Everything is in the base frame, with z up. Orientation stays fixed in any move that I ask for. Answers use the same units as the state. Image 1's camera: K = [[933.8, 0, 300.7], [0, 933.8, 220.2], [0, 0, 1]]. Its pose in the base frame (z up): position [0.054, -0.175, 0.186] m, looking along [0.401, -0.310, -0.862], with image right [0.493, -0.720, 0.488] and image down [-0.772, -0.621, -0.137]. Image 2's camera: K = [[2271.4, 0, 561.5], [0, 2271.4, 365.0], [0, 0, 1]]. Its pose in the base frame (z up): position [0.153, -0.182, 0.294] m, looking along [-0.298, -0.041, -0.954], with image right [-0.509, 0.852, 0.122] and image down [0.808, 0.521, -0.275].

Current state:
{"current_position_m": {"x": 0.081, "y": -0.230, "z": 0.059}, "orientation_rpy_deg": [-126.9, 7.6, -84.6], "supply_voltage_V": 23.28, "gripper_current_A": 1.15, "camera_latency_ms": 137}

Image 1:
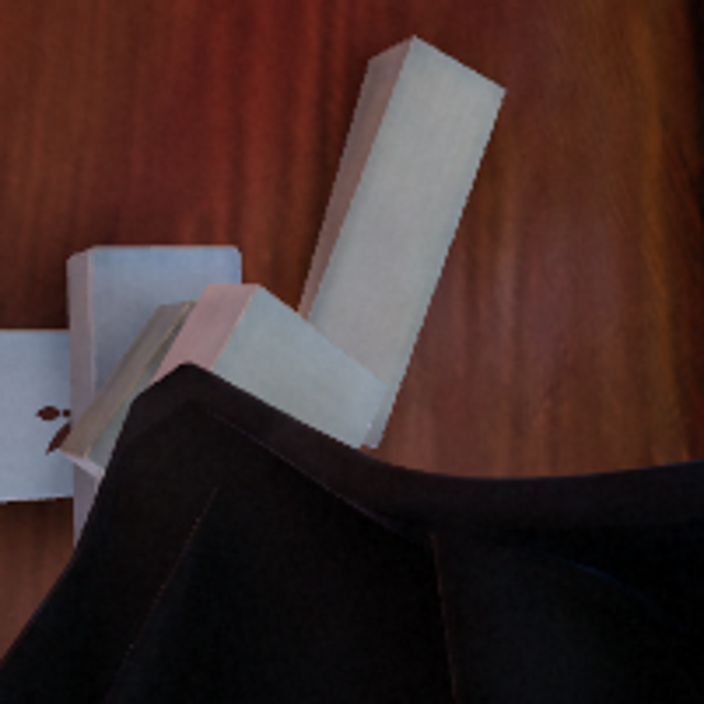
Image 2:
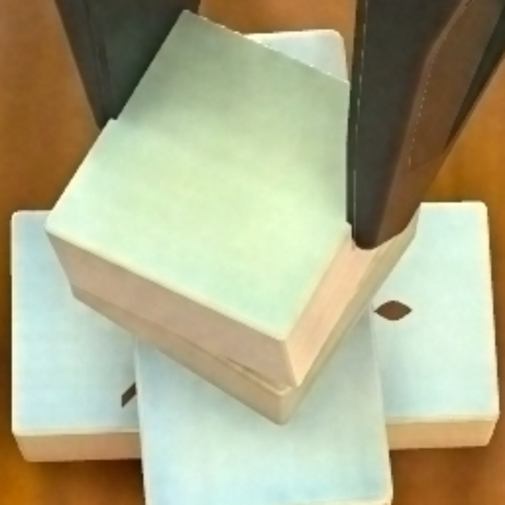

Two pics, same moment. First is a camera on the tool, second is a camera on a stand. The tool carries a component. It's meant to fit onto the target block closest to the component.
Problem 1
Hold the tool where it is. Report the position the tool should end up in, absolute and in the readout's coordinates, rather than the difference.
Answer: {"x": 0.081, "y": -0.230, "z": 0.059}
